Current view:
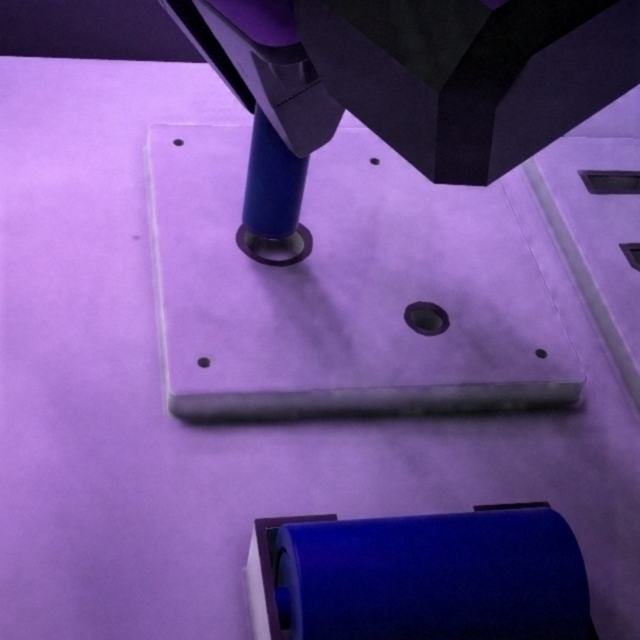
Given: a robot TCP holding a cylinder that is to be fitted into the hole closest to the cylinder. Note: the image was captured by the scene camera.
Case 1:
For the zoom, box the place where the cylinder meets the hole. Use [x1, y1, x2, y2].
[150, 110, 350, 310]
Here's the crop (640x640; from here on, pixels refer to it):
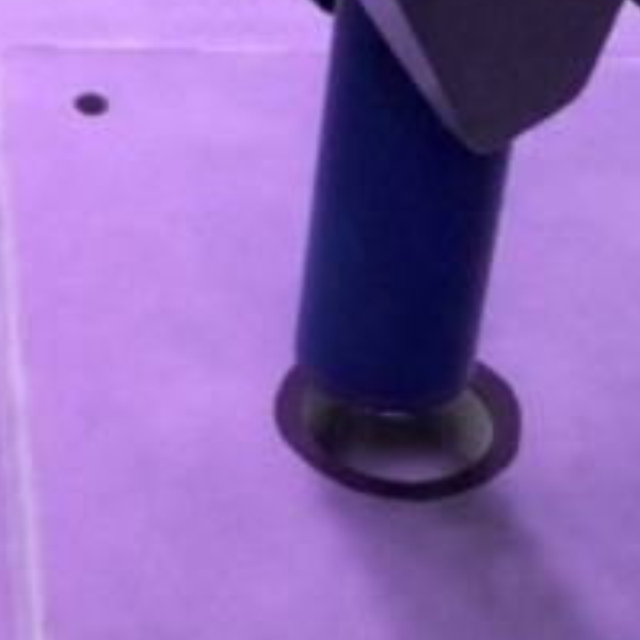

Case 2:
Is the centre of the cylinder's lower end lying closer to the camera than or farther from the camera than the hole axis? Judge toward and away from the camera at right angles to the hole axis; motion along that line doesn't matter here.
closer

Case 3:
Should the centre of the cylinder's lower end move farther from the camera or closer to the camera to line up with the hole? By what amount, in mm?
1.7 mm farther

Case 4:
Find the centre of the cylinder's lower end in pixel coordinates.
(383, 358)

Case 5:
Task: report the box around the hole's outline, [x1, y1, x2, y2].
[302, 352, 494, 481]

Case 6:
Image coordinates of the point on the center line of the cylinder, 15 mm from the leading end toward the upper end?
(404, 220)

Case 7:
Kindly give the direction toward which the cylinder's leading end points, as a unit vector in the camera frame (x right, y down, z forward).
[-0.15, 0.70, 0.70]

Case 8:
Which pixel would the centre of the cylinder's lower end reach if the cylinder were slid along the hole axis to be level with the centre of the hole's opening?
(373, 424)

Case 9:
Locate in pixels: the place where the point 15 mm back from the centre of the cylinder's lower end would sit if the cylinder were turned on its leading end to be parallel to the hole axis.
(402, 221)
